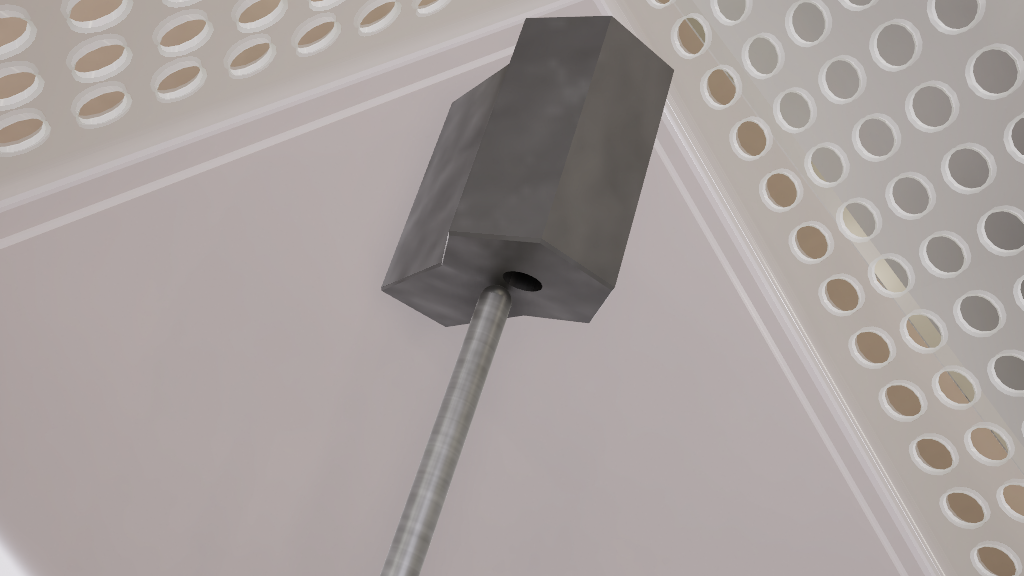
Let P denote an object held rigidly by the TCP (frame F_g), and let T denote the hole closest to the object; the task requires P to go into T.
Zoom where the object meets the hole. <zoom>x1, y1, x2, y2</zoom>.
<zoom>370, 230, 580, 440</zoom>
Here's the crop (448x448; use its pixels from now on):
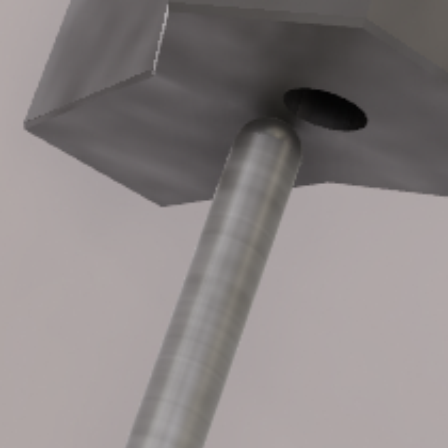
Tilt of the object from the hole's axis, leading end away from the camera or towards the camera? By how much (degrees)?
0°
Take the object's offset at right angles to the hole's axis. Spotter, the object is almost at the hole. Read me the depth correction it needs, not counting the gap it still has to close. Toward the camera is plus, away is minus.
+4 mm
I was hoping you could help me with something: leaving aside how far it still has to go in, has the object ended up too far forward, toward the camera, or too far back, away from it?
back
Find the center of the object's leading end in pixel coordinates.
(277, 121)
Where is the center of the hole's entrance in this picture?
(325, 110)
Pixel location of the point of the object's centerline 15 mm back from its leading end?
(211, 313)
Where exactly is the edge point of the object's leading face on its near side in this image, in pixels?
(281, 109)
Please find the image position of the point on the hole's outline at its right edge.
(367, 123)
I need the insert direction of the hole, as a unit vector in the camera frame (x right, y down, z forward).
[0.28, -0.88, 0.39]
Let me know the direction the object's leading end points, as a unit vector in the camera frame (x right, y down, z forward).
[0.30, -0.87, 0.40]
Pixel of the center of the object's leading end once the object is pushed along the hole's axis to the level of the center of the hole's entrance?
(278, 120)
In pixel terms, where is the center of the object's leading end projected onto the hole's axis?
(324, 111)
